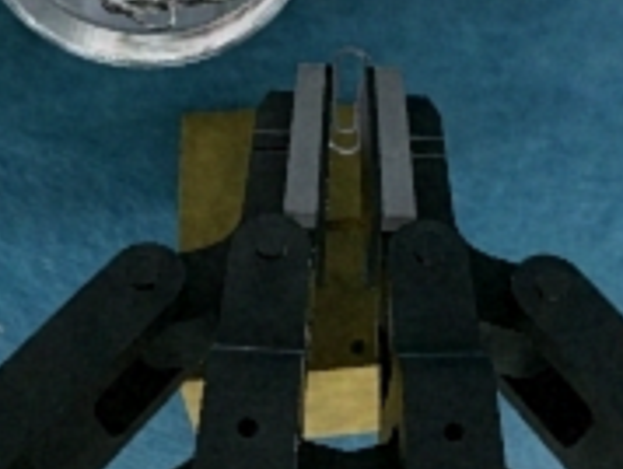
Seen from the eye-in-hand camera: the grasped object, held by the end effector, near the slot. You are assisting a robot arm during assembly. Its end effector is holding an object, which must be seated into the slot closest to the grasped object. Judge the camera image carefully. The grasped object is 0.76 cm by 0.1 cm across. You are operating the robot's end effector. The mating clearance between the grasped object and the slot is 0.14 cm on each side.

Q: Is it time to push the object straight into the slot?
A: Not yet. Twist the object 16° anticlockwise, as seen from its tail end. Then push it straight in.

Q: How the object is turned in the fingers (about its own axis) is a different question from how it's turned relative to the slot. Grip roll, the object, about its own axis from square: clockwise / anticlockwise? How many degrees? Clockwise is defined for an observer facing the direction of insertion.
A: Unclear from this view: probably between 13° clockwise and 20° anticlockwise. I'd look again from closer, or from another side.
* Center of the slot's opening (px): (338, 224)
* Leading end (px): (343, 152)
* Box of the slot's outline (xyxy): [317, 217, 360, 232]
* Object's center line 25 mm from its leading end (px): (349, 63)
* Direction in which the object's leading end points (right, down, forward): [-0.04, 0.65, 0.76]
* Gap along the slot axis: 24.7 mm
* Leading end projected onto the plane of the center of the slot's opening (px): (338, 224)
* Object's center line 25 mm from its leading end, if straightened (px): (349, 61)
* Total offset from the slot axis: 0.3 mm
